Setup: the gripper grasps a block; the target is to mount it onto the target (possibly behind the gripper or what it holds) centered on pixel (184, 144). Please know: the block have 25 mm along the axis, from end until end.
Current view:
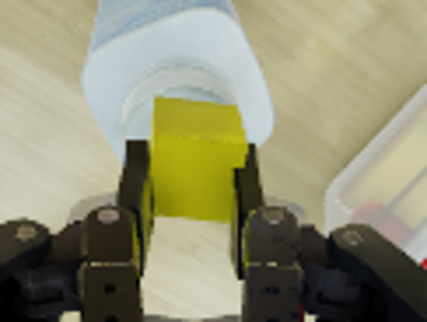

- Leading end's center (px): [190, 137]
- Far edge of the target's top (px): [189, 198]
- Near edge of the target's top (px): [178, 85]
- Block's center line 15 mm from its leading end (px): [192, 161]
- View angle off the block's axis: 27 degrees
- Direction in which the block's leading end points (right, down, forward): [-0.03, -0.52, 0.85]
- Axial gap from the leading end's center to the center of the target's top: 3.0 mm
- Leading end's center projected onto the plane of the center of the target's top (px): [189, 133]
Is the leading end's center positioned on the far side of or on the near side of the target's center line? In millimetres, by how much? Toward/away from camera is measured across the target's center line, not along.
3.7 mm to the near side
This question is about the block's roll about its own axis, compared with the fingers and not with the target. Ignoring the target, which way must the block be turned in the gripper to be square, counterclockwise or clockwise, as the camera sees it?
It must be turned counterclockwise in the gripper.
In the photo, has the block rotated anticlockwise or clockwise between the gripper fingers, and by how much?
It has rotated 8° clockwise between the fingers.
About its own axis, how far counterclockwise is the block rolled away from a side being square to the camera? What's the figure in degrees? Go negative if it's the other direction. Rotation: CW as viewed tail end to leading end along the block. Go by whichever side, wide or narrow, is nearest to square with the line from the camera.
-14
